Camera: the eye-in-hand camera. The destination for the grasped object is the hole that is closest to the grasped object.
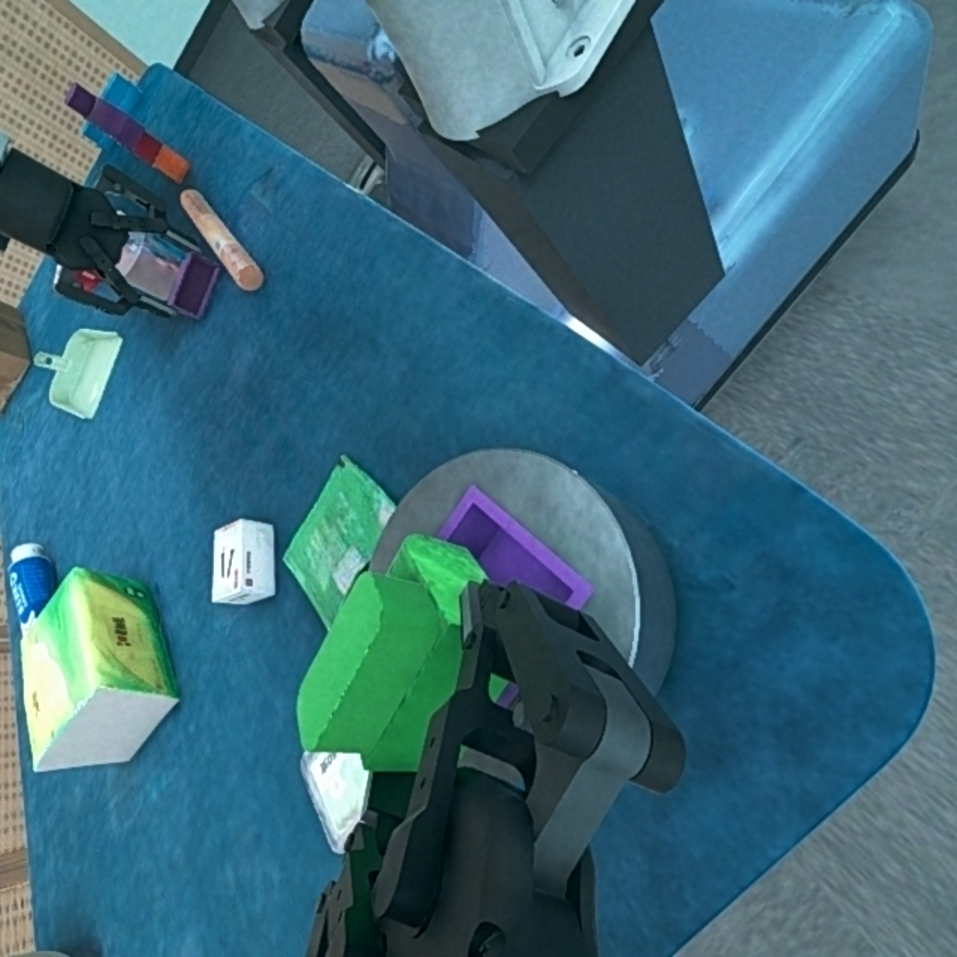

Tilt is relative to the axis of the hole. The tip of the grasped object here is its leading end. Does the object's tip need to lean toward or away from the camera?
It needs to lean away from the camera.

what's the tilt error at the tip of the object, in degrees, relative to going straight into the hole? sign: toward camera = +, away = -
+19°

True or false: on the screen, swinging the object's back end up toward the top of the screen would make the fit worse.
True

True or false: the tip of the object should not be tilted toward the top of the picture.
False

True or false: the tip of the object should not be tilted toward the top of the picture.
False

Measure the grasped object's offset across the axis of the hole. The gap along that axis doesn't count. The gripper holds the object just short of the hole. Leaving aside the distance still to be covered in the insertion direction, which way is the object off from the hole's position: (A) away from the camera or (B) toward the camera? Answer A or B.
B

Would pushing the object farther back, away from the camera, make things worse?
No

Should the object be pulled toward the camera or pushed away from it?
pushed

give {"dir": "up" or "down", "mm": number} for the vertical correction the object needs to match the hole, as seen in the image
{"dir": "up", "mm": 20.6}
